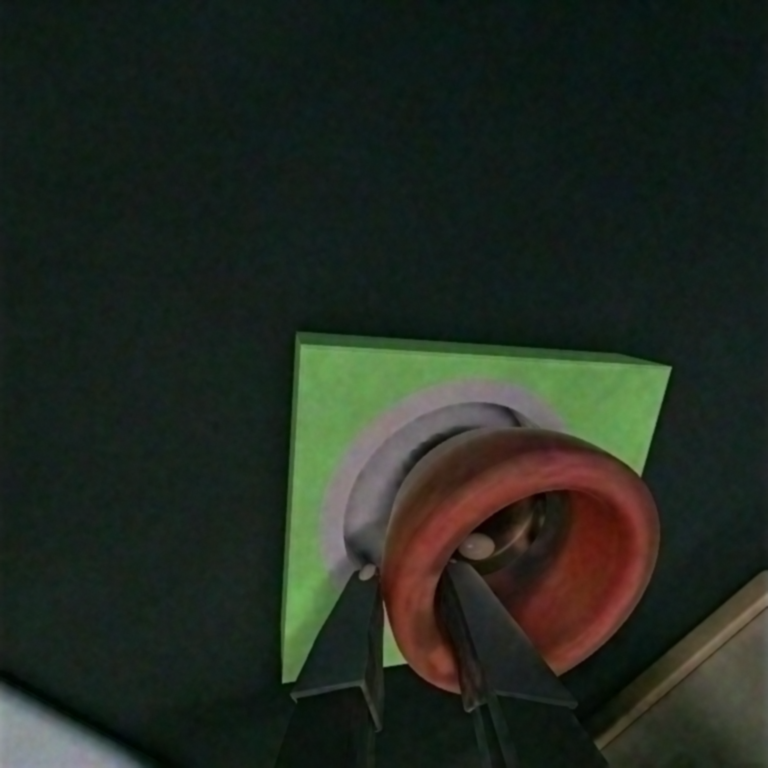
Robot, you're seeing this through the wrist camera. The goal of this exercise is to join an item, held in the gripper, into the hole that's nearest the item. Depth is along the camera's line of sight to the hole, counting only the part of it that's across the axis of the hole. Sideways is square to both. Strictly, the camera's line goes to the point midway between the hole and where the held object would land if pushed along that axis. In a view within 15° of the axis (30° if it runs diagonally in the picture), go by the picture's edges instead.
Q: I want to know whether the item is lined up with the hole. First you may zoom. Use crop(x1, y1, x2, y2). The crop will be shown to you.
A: crop(250, 240, 690, 680)
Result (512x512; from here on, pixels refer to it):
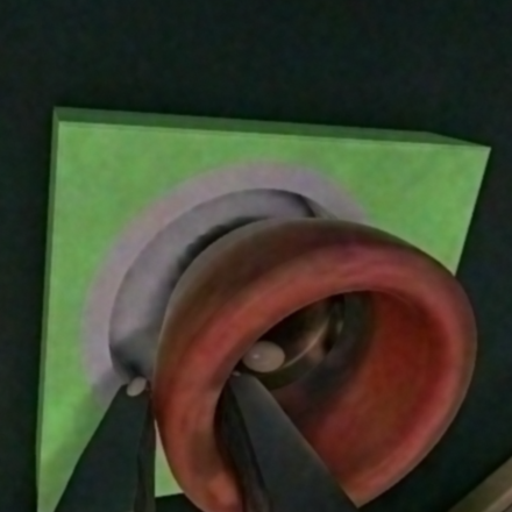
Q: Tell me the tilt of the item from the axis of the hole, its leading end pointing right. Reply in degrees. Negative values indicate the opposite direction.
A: 2
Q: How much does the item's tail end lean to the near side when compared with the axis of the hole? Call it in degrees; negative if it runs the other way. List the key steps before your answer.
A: If it were straight, the item would be seen about 42° from end-on
It's seen about 44° from end-on
Its tail end leans 44 - 42 = 2° to the far side, so its leading end points to the near side
=> -2
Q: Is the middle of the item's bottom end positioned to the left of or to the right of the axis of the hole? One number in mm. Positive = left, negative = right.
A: -5.0
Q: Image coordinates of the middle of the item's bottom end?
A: x=262, y=311
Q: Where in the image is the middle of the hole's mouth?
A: x=244, y=318
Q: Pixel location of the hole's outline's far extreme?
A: x=307, y=395
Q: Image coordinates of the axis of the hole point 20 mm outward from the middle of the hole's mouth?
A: x=282, y=368
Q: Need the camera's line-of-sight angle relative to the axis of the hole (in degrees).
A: 41
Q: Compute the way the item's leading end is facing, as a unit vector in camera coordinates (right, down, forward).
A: [-0.25, -0.31, 0.92]
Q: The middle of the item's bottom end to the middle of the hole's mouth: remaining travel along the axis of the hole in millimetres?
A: 2.5 mm
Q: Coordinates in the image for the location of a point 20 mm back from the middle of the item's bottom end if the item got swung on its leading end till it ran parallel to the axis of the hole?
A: x=304, y=360
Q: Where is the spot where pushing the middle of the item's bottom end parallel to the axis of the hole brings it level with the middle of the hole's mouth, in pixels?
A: x=258, y=306
